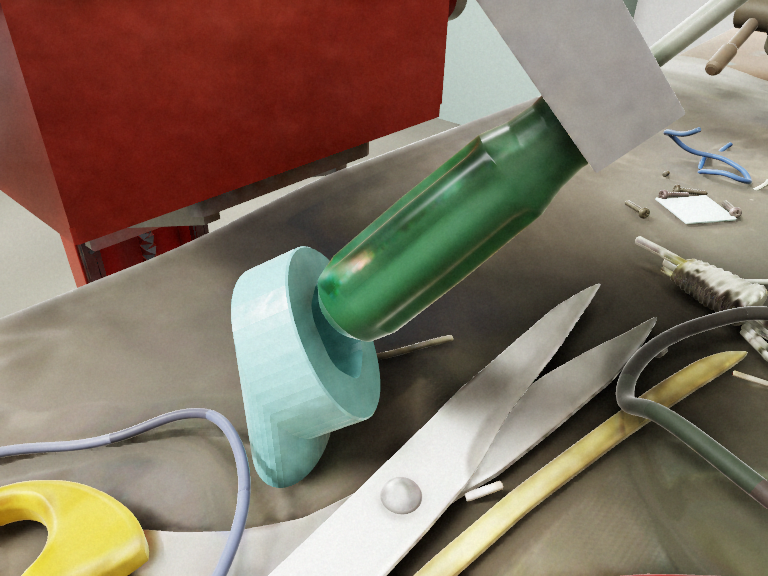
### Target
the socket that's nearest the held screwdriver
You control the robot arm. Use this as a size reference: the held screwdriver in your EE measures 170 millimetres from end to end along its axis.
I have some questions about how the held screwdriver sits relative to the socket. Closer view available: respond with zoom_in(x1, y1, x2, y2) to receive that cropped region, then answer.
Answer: zoom_in(180, 0, 650, 470)
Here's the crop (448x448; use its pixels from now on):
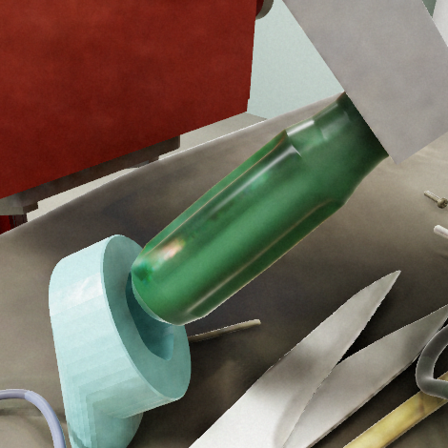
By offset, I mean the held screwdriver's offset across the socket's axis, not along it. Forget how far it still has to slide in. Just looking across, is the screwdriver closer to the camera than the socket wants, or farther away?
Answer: closer
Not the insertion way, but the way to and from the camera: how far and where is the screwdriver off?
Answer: 12 mm too close to the camera
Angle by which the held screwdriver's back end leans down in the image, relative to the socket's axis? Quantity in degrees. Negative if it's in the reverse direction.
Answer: -15
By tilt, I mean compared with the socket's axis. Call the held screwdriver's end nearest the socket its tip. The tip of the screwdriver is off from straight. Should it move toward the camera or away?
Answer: toward
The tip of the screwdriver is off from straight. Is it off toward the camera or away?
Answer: away
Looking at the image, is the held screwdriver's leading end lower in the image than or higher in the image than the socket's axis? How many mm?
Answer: 4 mm higher
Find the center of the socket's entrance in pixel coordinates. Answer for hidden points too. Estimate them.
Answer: [151, 314]
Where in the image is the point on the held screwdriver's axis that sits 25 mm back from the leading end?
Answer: [208, 253]
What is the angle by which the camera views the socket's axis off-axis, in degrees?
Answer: 68
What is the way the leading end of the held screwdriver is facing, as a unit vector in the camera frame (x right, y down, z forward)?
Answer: [-0.72, 0.58, 0.39]
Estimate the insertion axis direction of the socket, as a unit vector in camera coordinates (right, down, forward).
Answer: [-0.89, 0.37, 0.28]
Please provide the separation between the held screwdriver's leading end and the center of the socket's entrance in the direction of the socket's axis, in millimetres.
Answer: 5
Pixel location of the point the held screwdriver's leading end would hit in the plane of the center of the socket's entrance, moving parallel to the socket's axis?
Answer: [133, 308]
